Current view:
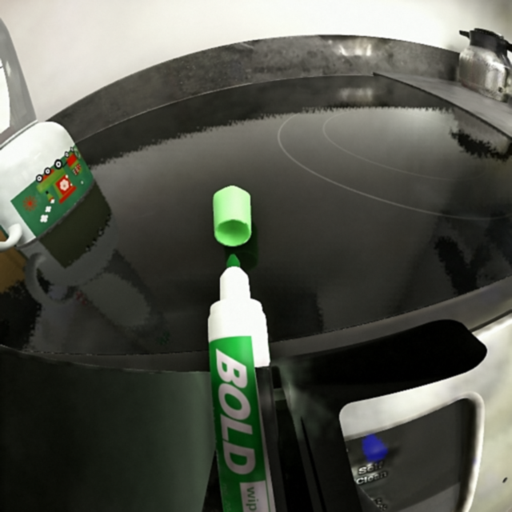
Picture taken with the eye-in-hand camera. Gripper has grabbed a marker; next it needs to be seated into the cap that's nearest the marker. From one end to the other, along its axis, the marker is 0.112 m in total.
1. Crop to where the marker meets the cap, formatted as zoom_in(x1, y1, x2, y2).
zoom_in(170, 160, 380, 370)
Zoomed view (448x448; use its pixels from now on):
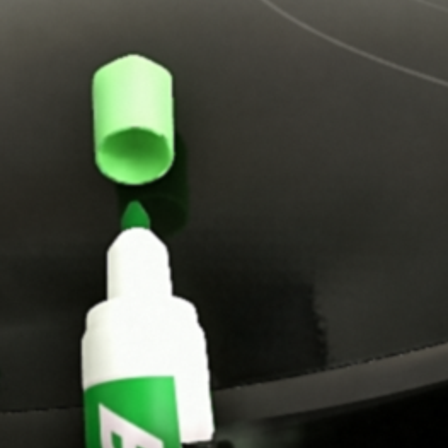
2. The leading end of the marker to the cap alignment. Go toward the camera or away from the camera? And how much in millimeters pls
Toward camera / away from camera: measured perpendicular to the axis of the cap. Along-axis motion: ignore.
7.5 mm away
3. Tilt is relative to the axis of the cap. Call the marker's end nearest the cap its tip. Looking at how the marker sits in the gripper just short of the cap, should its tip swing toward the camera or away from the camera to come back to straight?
Its tip should swing 10.9° away from the camera.
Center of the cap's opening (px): [134, 156]
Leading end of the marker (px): [134, 203]
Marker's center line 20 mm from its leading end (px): [141, 320]
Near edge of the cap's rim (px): [133, 128]
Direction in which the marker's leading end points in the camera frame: [-0.10, -0.84, 0.53]
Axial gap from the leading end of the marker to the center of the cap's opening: 19.7 mm
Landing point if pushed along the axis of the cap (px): [131, 127]
